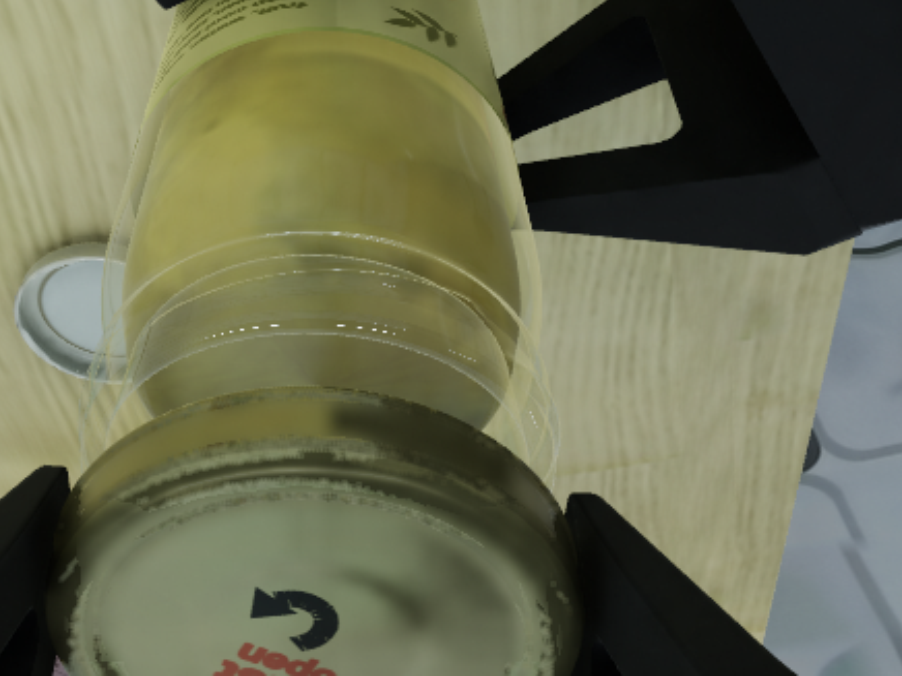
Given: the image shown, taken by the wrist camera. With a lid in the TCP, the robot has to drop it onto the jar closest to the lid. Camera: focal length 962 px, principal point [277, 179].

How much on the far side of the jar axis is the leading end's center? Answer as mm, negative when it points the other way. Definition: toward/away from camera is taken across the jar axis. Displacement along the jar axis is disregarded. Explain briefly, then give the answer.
Leading end at [311, 576], jar at [314, 487]
Gap along the axis ≈ 4.3 mm
Pushed straight on, it lands at [312, 540]
Its miss has a component of 53.5 px further from the camera
Scale that way ≈ 5.32 px/mm
Offset = 53.5 / 5.32 = 10.1 mm
Answer: 10.1
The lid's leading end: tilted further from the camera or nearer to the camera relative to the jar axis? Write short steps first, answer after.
If it were straight, the lid would be seen about 60° from end-on
It's seen about 53° from end-on
Its back end leans 60 - 53 = 7° nearer to the camera, so its leading end points further from the camera
Answer: Further
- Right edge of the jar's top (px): [556, 497]
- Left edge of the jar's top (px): [78, 477]
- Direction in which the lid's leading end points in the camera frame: [0.05, -0.50, 0.86]
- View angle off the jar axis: 55 degrees
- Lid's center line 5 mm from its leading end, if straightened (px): [310, 621]
